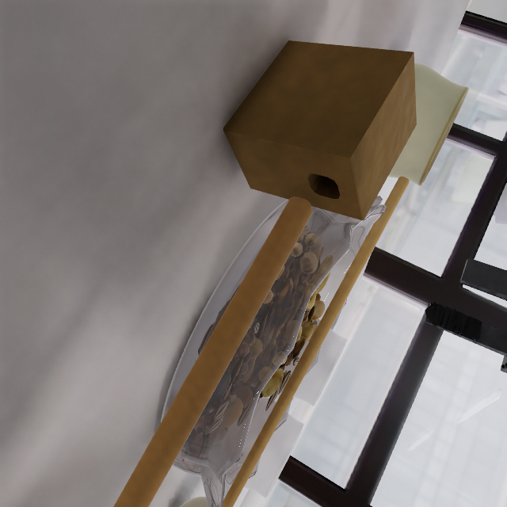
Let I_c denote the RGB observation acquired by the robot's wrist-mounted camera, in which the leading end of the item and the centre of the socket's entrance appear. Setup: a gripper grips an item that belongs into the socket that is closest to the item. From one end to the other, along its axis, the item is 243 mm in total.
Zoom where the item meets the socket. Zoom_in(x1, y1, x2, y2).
zoom_in(210, 120, 370, 280)
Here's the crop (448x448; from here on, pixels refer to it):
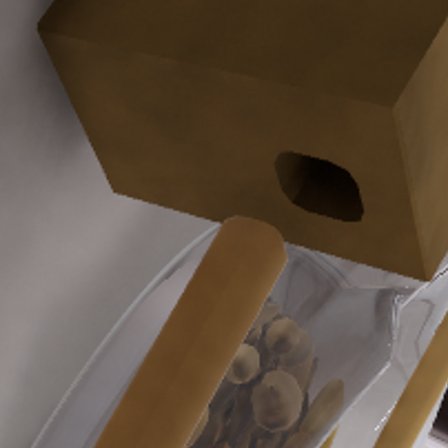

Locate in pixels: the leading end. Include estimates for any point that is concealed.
(259,234)

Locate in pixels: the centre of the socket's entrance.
(318,187)

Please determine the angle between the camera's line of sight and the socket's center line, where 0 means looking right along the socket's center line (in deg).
59°

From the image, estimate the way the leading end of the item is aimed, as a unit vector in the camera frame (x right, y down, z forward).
[0.48, -0.82, 0.31]

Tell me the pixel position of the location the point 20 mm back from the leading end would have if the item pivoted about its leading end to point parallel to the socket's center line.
(166,385)

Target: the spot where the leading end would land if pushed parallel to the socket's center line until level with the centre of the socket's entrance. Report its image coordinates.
(301,166)

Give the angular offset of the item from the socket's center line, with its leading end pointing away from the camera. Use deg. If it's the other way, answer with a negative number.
-2

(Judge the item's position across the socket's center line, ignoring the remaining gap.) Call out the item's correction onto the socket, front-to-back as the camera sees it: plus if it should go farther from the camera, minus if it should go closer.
+1.9 mm

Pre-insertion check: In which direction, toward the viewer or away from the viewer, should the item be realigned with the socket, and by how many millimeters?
Away from the viewer, 1.9 mm

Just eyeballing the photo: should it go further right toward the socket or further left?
It should go further right.

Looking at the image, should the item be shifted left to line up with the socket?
No

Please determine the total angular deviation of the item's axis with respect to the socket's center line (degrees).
3°
